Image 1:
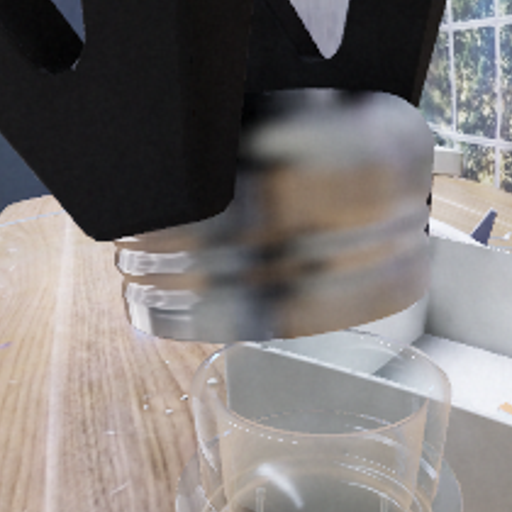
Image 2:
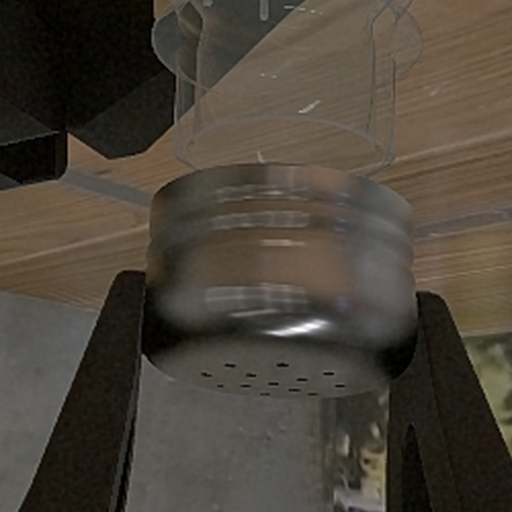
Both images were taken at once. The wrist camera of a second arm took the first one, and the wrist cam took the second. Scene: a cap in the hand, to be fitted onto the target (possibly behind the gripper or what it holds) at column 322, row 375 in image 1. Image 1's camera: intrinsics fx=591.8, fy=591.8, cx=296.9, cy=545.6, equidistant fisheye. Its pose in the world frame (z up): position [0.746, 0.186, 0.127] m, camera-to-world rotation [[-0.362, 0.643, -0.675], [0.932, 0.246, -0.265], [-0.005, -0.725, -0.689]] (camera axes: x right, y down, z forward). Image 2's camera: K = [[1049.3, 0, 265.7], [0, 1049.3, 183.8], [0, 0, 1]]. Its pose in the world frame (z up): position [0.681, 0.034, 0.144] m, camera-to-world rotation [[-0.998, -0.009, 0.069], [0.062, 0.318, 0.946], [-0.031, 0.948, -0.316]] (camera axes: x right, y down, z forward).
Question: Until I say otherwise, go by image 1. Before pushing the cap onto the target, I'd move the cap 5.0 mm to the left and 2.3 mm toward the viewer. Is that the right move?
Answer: No. That move goes the wrong way. Swing the cap's rear end 4.9 degrees to the right, pivoting on its leading end. Move the cap 5.0 mm to the right and 2.3 mm toward the viewer. Then guide it straight on.
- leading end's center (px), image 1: (277, 284)
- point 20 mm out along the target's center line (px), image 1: (324, 203)
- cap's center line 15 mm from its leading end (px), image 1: (261, 151)
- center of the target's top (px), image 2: (283, 154)
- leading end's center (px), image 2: (282, 216)
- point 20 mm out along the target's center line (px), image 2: (280, 300)
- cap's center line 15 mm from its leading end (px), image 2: (276, 332)
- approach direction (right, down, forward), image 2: [0.03, -0.95, 0.32]
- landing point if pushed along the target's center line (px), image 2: (284, 139)
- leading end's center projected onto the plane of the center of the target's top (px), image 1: (278, 367)

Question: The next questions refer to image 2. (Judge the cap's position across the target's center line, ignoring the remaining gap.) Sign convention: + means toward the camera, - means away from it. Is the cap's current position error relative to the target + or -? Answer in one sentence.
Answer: The error is +.

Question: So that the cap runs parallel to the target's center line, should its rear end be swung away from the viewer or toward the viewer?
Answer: away

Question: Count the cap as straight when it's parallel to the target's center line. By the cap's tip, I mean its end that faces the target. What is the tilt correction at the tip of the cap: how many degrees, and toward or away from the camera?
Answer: 4.8° toward the camera
